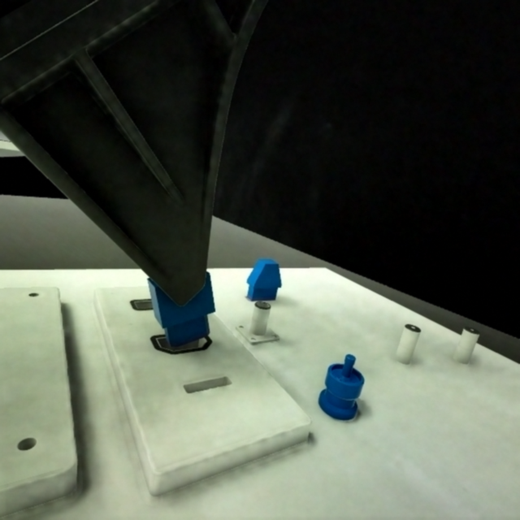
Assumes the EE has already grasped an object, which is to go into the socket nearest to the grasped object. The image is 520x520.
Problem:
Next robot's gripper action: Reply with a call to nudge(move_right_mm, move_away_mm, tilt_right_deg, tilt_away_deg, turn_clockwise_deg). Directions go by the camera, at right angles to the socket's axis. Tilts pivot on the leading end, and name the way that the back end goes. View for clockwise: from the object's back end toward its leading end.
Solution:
nudge(-2.2, 1.1, 15, 0, 0)
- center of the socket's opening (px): (183, 342)
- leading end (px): (189, 337)
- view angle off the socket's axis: 60°
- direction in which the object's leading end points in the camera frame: [0.09, 0.95, 0.30]
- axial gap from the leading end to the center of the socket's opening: 2.9 mm
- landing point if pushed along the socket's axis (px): (188, 343)
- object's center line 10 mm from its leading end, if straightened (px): (192, 314)
